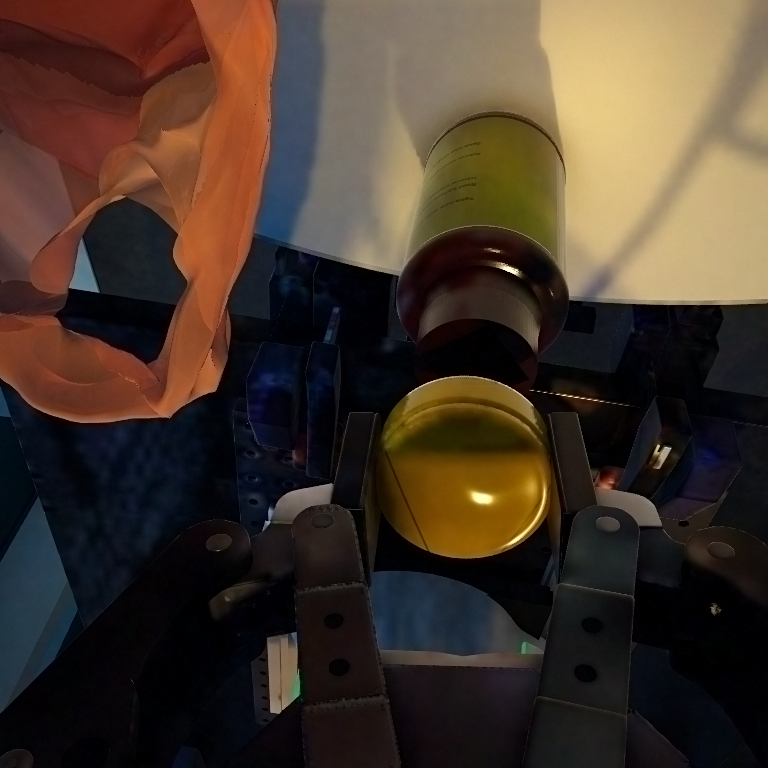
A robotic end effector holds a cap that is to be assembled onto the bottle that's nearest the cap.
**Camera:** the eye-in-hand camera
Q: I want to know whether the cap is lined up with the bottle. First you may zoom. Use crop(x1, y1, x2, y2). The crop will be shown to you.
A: crop(310, 260, 620, 570)
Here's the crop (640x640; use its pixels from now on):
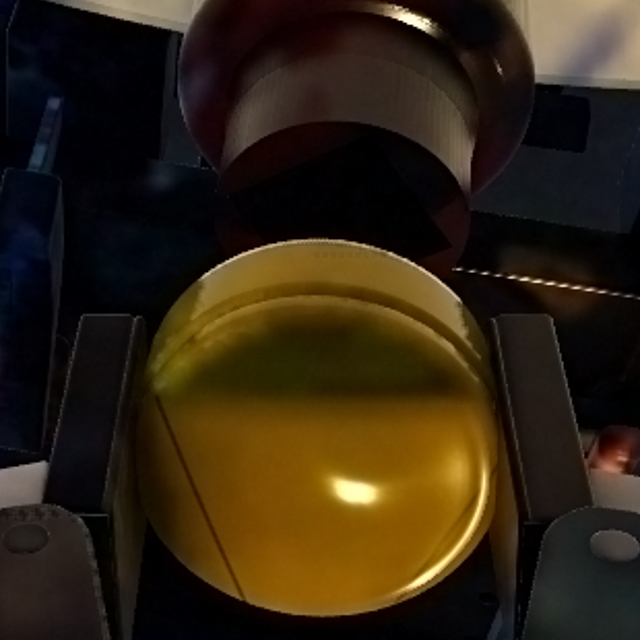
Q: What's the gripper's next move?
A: Swing the cap's back end 2 degrees to the left and 16 degrees further from the camera, pivoting on its leading end. Then slide it straight on.
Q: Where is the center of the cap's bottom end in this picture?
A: (318, 394)
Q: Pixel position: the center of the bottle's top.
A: (339, 220)
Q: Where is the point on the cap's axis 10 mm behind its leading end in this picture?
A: (317, 443)
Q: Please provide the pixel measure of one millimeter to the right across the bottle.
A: 7.8
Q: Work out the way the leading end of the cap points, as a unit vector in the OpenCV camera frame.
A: [0.10, -0.46, 0.88]
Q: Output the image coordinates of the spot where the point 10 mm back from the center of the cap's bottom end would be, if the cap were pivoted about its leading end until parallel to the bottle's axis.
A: (311, 461)
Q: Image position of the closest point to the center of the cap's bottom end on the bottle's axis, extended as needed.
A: (321, 398)
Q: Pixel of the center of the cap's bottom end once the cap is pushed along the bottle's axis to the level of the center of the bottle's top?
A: (337, 217)
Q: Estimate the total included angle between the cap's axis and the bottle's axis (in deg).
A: 16
